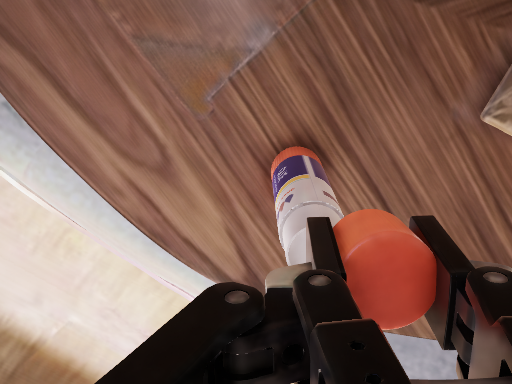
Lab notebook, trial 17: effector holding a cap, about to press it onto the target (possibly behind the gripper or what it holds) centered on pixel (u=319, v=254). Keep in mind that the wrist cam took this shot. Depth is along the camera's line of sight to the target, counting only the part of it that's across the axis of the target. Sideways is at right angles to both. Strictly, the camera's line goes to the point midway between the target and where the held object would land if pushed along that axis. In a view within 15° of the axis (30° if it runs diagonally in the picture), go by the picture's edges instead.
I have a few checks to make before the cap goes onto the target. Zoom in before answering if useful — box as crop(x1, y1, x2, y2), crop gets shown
crop(230, 100, 470, 340)
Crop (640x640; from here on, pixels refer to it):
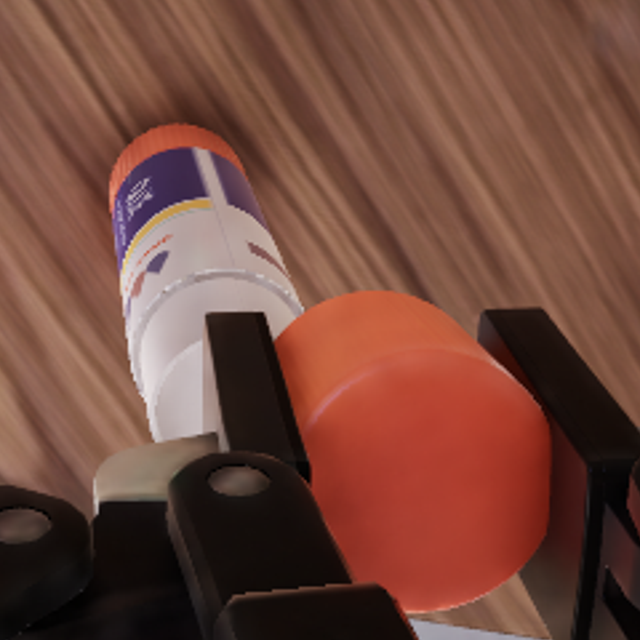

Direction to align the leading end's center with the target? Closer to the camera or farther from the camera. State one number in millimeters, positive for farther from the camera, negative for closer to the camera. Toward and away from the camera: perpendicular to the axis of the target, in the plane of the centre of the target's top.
11

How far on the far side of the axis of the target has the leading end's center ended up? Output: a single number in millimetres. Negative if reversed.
-11

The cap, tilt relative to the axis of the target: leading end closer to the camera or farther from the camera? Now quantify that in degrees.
farther, 8.5 degrees

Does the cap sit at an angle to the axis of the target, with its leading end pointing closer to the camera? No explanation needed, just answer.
no

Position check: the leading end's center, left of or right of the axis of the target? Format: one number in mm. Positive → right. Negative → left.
15

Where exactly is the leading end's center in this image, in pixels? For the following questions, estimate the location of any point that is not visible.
(369, 406)

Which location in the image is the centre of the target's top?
(237, 413)

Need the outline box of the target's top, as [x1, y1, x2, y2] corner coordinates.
[149, 331, 326, 491]

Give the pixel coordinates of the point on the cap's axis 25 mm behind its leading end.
(423, 485)

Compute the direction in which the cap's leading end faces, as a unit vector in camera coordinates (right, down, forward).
[-0.01, -0.19, 0.98]

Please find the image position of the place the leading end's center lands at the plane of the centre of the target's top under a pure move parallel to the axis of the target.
(323, 305)
